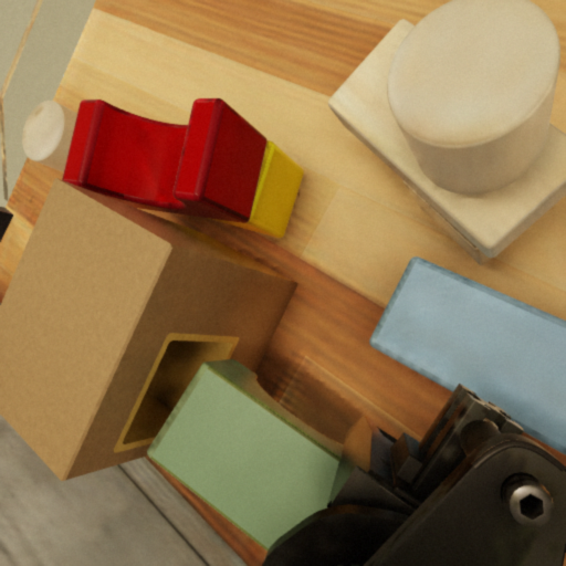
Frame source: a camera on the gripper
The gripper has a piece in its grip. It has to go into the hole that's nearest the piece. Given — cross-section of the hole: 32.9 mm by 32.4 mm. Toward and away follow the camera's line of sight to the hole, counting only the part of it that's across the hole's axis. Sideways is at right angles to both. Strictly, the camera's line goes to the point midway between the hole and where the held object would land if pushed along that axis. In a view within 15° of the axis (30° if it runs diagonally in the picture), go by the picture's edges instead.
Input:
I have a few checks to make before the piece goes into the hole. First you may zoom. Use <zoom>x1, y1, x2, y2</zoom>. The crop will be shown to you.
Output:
<zoom>40, 220, 370, 550</zoom>
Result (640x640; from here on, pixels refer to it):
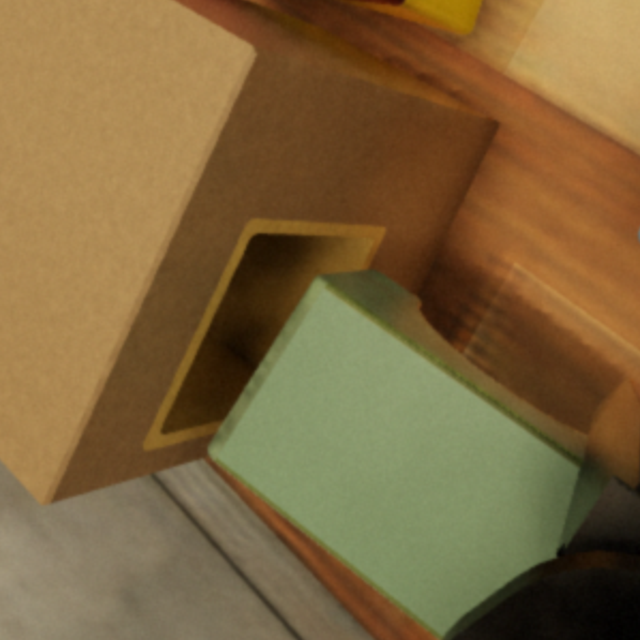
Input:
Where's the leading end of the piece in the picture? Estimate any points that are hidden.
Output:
[295, 349]
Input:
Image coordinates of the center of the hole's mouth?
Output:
[277, 327]
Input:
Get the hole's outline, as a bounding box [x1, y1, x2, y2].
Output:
[157, 233, 376, 436]
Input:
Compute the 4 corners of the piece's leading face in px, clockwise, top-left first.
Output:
[313, 271], [374, 266], [281, 412], [199, 452]
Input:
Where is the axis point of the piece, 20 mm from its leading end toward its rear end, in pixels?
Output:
[399, 426]
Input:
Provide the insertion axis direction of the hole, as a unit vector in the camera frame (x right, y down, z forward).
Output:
[-0.78, -0.43, 0.45]
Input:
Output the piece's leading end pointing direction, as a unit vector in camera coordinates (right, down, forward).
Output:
[-0.82, -0.52, 0.23]
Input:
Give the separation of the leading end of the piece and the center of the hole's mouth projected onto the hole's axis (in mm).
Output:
5 mm
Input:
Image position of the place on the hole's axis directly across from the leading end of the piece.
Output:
[299, 344]
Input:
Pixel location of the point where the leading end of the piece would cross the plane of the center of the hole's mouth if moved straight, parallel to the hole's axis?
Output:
[273, 332]
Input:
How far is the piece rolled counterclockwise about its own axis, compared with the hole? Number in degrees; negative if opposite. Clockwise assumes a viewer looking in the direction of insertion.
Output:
-7.5
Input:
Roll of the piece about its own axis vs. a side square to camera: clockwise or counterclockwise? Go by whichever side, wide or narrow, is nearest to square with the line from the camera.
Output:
Counterclockwise
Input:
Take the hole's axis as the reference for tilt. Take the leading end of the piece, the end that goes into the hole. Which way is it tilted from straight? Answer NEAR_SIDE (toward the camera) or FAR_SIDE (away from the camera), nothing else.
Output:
NEAR_SIDE
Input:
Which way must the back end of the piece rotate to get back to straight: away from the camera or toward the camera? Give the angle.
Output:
Toward the camera, 14.0°
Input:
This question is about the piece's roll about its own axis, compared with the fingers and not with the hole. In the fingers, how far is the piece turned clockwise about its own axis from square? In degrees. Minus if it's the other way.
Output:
7.7
